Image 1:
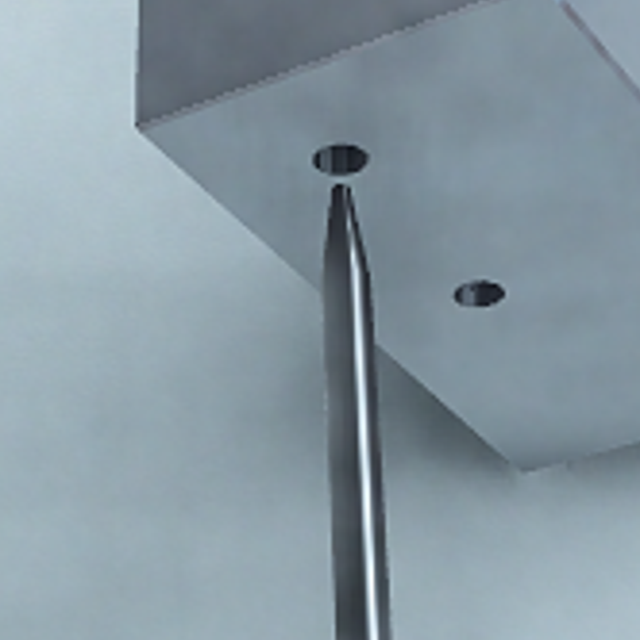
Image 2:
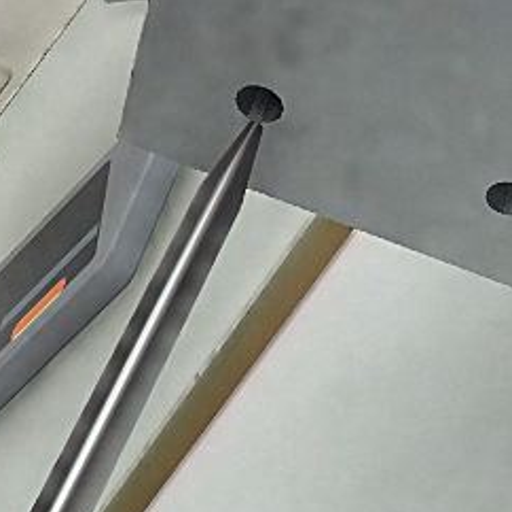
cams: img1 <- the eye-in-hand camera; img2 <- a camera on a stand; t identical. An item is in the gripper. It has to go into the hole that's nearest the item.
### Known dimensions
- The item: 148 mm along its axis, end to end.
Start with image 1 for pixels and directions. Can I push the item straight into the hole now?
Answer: No. Swing the item's rear end 5 degrees to the far side, pivoting on its leading end. Move the item 0.6 mm to the near side. Then slide it straight in.
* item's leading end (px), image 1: [340, 189]
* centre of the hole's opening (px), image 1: [340, 159]
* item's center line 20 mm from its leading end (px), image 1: [349, 362]
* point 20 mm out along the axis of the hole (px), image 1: [347, 340]
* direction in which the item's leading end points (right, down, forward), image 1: [-0.02, -0.74, 0.68]
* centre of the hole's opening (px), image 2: [259, 104]
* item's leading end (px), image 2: [255, 127]
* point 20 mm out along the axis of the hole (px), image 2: [206, 242]
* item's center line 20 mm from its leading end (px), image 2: [189, 257]
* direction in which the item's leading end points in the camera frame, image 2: [0.31, -0.71, 0.63]
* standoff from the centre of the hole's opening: 3.1 mm
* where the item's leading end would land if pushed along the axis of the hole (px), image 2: [262, 107]
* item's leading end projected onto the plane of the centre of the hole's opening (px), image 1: [339, 163]
